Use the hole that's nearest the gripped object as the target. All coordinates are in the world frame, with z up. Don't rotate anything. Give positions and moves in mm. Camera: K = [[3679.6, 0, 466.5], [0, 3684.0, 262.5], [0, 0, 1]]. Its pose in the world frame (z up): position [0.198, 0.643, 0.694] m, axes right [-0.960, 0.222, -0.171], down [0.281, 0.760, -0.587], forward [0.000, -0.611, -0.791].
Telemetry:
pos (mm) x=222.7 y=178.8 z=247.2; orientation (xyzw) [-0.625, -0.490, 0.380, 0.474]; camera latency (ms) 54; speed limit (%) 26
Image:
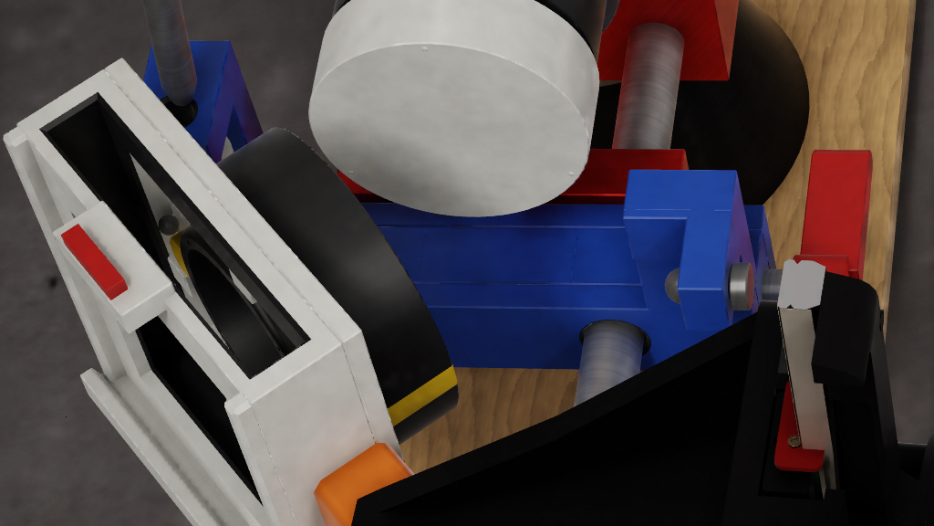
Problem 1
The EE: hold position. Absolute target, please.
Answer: x=222.7 y=178.8 z=247.2
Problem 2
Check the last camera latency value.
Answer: 54 ms
